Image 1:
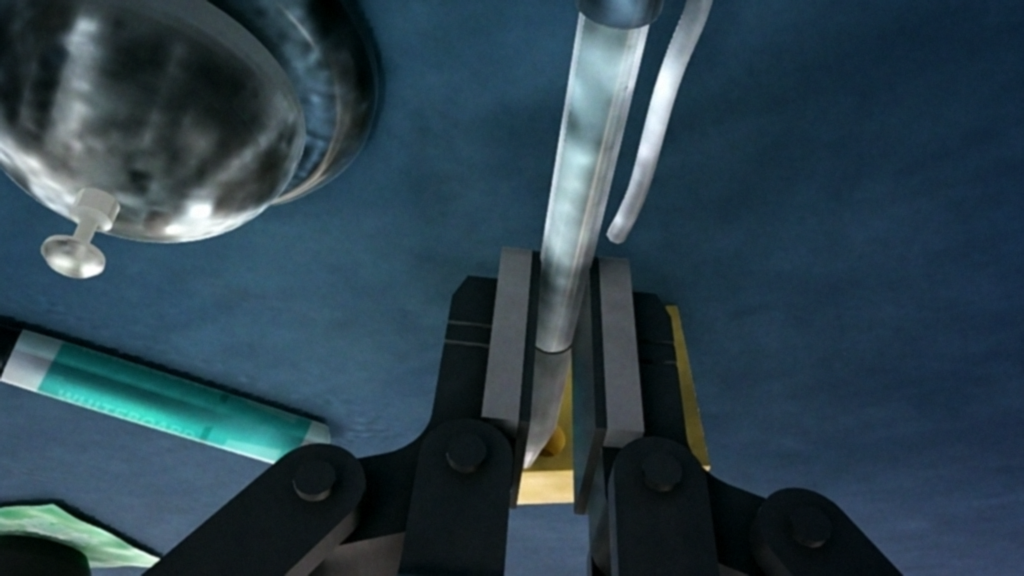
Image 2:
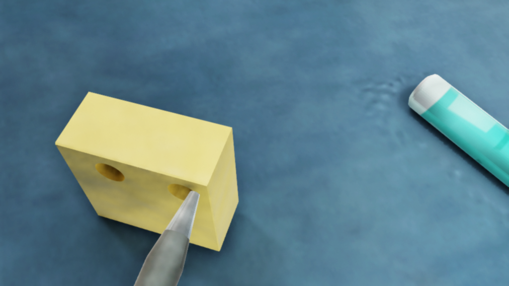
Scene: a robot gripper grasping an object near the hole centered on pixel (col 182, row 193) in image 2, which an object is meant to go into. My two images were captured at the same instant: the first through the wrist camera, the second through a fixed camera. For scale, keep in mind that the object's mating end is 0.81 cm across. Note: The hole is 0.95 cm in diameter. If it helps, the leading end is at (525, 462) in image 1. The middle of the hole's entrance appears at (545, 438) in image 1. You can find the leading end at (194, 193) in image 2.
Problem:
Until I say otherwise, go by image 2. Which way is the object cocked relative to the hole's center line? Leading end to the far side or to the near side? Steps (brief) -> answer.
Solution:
If it were straight, the object would be seen about 65° from end-on
It's seen about 67° from end-on
Its tail end leans 67 - 65 = 2° to the far side, so its leading end points to the near side
Answer: near side
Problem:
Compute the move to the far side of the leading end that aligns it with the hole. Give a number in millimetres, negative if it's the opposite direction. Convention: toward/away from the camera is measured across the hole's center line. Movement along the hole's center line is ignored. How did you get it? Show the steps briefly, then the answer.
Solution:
Image 2: leading end at (194, 193), hole at (182, 193)
Image 1: leading end at (525, 462), hole at (545, 438)
Let g be the gap along the axis, d the offset away from image 2's camera, and s the offset to the right in image 2
s ≈ 3.1 mm
In image 2 it looks -1.2 mm out along the axis: 0.91 g + 0.41 d = -1.2
In image 1 it looks -6.5 mm out along the axis: 0.43 g + 0.9 d = -6.5
Solving: g = 2.5 mm, d = -8.4 mm
Answer: 8.4
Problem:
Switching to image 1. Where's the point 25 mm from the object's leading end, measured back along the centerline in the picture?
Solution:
(535, 411)
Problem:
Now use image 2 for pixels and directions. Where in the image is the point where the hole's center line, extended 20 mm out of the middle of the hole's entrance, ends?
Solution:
(154, 255)
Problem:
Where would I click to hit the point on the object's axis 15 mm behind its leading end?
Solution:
(173, 243)
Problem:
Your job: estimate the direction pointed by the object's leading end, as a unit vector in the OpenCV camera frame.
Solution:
[0.30, -0.80, 0.51]
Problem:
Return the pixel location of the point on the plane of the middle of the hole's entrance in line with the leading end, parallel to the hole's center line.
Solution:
(198, 185)
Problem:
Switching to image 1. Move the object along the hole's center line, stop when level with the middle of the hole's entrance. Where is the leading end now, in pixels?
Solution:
(524, 466)
